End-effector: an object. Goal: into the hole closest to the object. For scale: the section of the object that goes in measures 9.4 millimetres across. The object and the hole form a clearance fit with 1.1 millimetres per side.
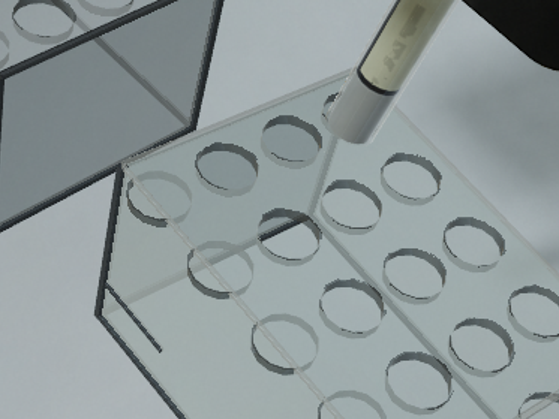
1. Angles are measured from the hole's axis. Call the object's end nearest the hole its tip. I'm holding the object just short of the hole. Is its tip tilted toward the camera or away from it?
Toward the camera.
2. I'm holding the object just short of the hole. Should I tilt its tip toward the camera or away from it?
Away from the camera.
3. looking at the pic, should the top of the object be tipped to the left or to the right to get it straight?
left
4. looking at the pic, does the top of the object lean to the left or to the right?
right
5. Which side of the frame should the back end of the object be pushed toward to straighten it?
Left
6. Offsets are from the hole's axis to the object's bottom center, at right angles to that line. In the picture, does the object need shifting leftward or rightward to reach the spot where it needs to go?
It needs shifting rightward.
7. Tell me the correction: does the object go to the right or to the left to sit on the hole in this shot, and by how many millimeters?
To the right, 5 millimeters
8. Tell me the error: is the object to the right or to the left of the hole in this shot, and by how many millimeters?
To the left, 5 millimeters
